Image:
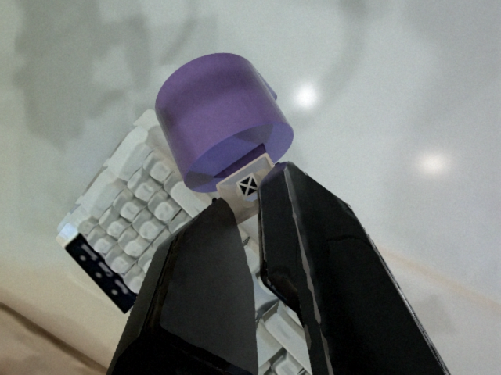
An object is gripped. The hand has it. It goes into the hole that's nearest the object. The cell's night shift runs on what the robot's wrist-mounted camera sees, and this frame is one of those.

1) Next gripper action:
Tilt the object's back end 2.1° right, pivoting on its leading end. Move the object 2.9 mm farther from the camera. Then push it straight in.
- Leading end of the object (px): x=245, y=171
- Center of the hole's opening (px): x=241, y=163
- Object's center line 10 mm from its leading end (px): x=255, y=193
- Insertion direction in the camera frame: [-0.43, -0.85, 0.29]
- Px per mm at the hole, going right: 2.5
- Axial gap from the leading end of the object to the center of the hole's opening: 4.8 mm
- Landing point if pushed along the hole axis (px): x=239, y=161
